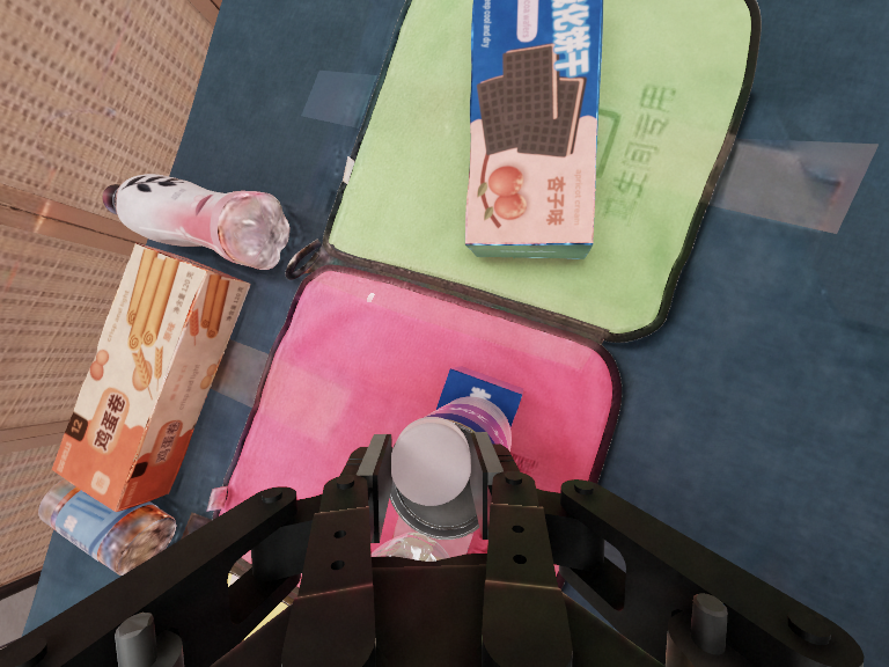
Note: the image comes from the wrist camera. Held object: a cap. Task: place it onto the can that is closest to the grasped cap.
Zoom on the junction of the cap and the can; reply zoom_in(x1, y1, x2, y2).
zoom_in(350, 380, 590, 620)
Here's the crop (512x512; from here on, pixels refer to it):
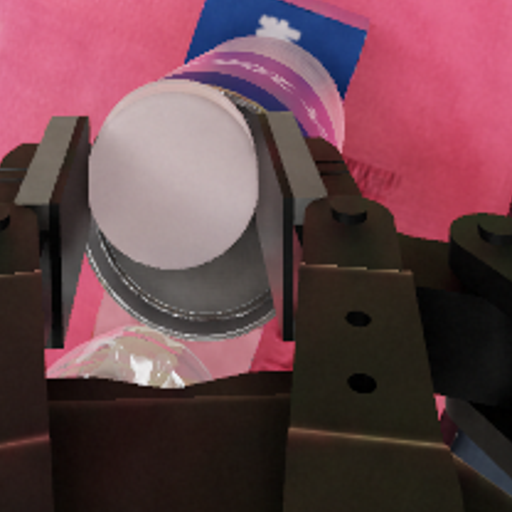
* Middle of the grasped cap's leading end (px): [175, 160]
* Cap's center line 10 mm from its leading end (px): [173, 174]
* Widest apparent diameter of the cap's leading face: 164 px
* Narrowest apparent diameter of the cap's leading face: 160 px
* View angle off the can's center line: 21.1°
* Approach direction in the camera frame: [0.22, 0.07, 0.97]
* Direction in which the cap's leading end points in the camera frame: [-0.01, 0.05, 1.00]
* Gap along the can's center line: 7 mm
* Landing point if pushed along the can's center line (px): [183, 152]
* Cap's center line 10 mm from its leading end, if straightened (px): [161, 173]

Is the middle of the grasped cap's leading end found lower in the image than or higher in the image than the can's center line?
Higher

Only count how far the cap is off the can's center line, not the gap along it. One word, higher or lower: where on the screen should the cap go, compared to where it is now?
lower

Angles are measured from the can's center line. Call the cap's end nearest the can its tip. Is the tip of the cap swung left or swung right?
It's swung left.

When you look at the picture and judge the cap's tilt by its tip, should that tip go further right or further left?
The tip should go further right.
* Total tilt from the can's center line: 13.0°
